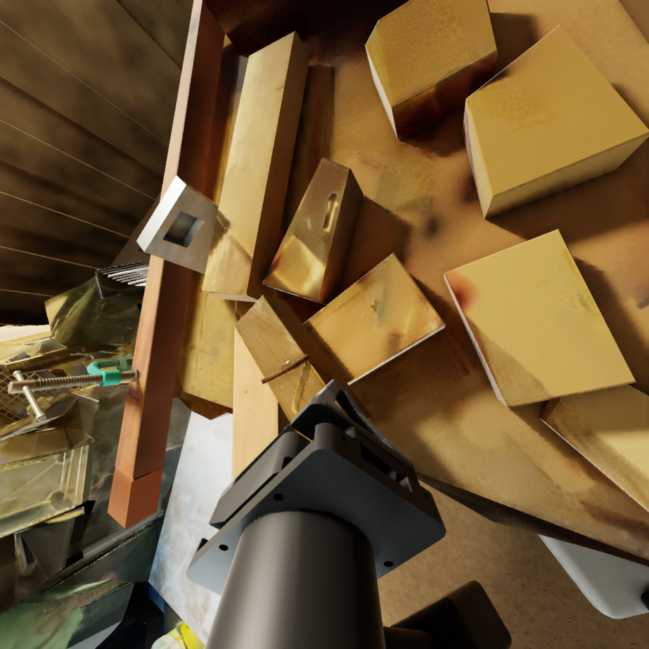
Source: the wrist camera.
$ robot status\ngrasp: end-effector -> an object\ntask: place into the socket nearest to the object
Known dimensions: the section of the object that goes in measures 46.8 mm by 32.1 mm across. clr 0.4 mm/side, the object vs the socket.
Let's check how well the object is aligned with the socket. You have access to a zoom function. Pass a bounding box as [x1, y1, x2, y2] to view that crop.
[90, 120, 450, 480]
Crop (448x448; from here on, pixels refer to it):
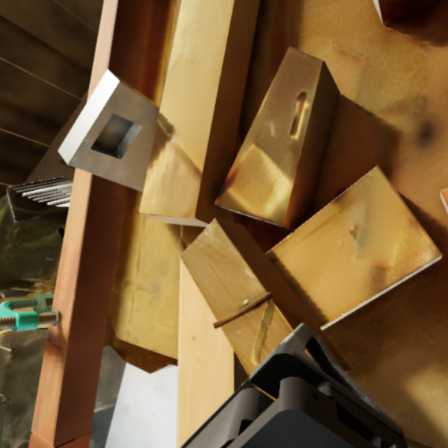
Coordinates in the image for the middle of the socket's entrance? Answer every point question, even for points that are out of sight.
(117, 137)
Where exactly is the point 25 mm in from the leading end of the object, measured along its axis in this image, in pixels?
(226, 262)
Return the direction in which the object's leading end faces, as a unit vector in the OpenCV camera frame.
[-0.55, -0.72, 0.42]
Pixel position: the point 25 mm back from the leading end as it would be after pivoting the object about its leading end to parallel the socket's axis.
(230, 260)
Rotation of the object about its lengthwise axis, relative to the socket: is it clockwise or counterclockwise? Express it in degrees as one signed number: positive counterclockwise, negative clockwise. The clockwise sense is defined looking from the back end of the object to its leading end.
0
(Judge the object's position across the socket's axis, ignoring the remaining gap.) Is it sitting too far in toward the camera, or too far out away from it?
Too far in toward the camera
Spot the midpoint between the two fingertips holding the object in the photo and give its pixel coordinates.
(286, 353)
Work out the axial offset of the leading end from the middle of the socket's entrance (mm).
182.1
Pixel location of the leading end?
(212, 239)
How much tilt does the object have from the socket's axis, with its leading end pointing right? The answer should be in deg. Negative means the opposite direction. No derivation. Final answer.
8
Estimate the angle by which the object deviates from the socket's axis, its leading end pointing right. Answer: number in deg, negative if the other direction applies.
8
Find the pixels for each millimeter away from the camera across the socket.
0.9
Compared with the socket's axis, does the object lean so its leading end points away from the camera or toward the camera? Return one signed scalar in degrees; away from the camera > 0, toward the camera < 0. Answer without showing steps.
2
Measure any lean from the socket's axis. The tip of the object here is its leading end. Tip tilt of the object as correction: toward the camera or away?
As correction, the tip should be tilted 2° toward the camera.
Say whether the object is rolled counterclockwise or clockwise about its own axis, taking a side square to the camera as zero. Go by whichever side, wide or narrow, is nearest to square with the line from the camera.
Counterclockwise
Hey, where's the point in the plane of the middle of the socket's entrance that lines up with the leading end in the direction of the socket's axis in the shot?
(112, 128)
